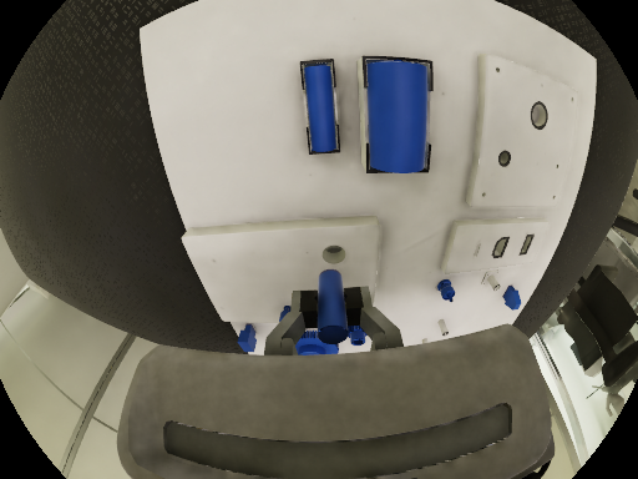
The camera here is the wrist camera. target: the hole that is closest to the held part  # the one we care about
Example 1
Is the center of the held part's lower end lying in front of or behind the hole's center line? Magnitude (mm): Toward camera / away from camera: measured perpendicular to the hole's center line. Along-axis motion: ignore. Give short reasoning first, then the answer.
Leading end at (330, 278), hole at (333, 255)
Gap along the axis ≈ 19.3 mm
Pushed straight in, it lands at (329, 260)
Its miss has a component of 4.8 px away from the viewer
Scale that way ≈ 1.08 px/mm
Offset = 4.8 / 1.08 = 4.4 mm
Answer: Behind, 4.4 mm

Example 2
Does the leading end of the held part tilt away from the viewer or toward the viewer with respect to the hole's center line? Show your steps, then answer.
If it were straight, the held part would be seen about 44° from end-on
It's seen about 38° from end-on
Its rear end leans 44 - 38 = 6° toward the viewer, so its leading end points away from the viewer
Answer: Away

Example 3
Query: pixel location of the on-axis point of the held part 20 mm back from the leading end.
(331, 298)

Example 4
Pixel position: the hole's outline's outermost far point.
(334, 264)

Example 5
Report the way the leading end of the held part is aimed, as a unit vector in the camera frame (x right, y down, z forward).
[0.01, -0.47, 0.88]

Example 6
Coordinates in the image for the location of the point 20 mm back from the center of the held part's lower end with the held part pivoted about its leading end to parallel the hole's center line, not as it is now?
(330, 300)

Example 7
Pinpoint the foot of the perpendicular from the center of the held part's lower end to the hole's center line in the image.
(334, 273)
